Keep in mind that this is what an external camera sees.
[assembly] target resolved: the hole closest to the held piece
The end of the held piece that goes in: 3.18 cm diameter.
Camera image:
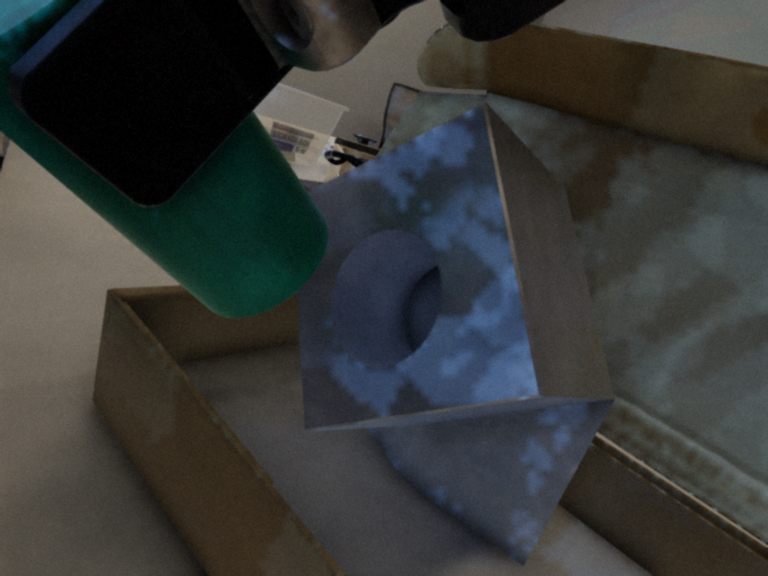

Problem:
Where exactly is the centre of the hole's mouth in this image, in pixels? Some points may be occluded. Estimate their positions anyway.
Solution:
(381, 297)
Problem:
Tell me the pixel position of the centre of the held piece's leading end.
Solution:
(263, 257)
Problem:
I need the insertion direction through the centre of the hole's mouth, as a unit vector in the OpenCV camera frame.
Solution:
[0.59, 0.18, 0.79]
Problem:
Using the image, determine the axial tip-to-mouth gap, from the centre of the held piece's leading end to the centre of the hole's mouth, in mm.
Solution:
23 mm
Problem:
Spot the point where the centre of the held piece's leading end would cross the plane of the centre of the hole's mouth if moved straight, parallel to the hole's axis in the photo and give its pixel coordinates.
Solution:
(333, 277)
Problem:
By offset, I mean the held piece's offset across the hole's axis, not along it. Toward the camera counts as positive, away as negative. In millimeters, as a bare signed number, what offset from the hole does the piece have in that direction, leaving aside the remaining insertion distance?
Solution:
-17
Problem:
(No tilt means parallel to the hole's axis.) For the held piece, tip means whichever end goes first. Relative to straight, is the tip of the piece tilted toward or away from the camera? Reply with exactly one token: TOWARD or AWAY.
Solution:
AWAY
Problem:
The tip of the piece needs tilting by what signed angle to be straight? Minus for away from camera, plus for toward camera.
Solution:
+6°
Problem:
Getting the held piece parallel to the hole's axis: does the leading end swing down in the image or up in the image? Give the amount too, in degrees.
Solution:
up, 25°
